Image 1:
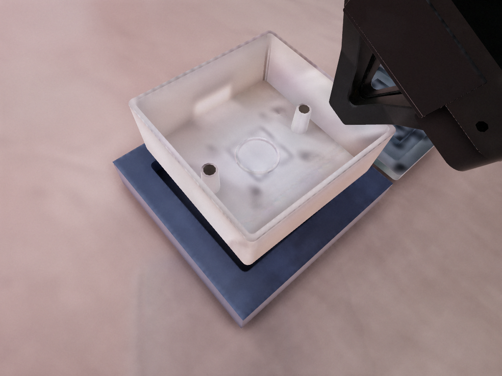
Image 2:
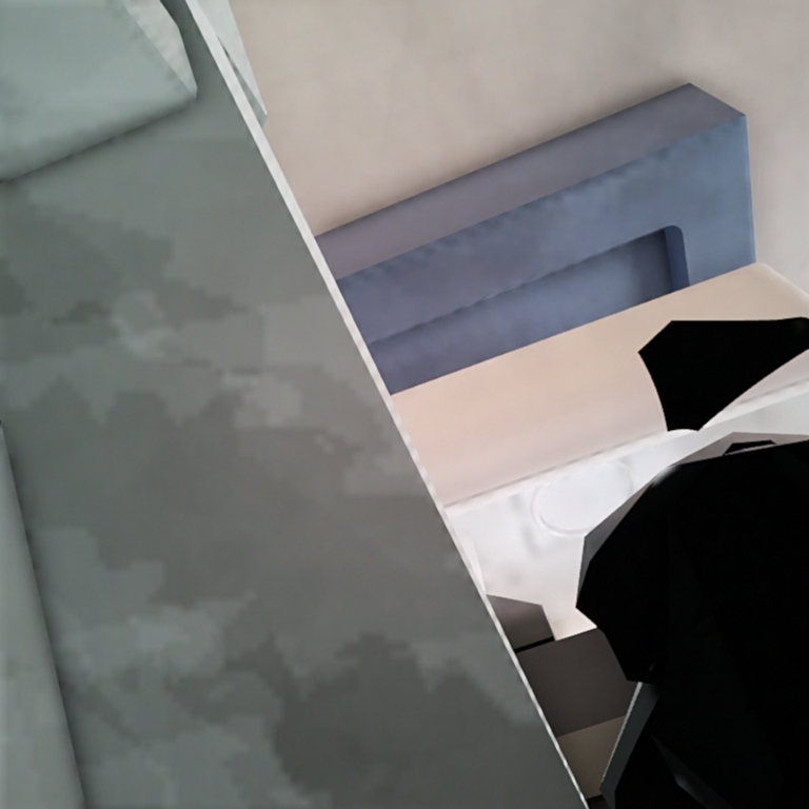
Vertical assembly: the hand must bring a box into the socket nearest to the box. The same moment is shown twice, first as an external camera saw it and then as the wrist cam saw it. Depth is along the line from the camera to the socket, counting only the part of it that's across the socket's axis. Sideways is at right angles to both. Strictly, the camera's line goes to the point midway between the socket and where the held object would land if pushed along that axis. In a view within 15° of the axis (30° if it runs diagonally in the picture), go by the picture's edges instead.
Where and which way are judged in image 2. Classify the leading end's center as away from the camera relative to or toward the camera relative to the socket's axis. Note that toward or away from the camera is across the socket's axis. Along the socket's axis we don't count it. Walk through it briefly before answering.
Image 2: leading end at (581, 490), socket at (533, 438)
Image 1: leading end at (257, 157), socket at (251, 173)
Let g be the gap along the axis, d the offset away from image 2's camera, and s the offset to the right in image 2
s ≈ 5.0 mm
In image 2 it looks 14.3 mm out along the axis: 0.68 g + 0.73 d - 0.01 s = 14.3
In image 1 it looks 2.1 mm across the axis (right is positive): -0.79 d - 0.62 s = 2.1
Solving: g = 28.2 mm, d = -6.6 mm
Answer: toward
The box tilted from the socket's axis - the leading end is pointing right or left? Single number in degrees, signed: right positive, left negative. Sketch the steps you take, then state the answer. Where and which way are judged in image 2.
Leading end at (581, 490)
10 mm back along its center line: (597, 523)
If it were straight, that would be at (597, 524)
The difference has a component of 0.4 px right
At about 4.95 px/mm, that's 0.4 / 4.95 = 0.1 mm
Its tail end leans asin(0.1 / 10) = 1° that way, so its leading end points left
Answer: -1
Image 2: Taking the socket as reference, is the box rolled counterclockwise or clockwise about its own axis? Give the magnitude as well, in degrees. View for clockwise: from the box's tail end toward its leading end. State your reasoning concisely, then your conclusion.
Across its leading end, its midline runs from (398, 554) to (771, 424)
Matched to the socket, that would run from (400, 557) to (771, 420)
So it's rolled about 2° clockwise
Answer: clockwise, 2 deg
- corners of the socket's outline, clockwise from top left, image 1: (148, 164), (256, 98), (353, 181), (244, 274)
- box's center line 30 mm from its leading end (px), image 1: (261, 119)
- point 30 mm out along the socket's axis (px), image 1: (255, 142)
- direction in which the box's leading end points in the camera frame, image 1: [-0.05, 0.50, 0.87]
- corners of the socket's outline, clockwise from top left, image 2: (299, 370), (681, 220), (717, 492), (426, 594)
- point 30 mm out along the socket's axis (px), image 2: (571, 524)
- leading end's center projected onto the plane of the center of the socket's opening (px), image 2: (543, 412)
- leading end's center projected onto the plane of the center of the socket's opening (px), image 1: (253, 184)
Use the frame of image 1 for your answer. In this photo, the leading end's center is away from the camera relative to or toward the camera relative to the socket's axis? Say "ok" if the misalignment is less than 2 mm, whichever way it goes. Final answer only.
toward
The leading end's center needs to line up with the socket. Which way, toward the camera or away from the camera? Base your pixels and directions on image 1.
away
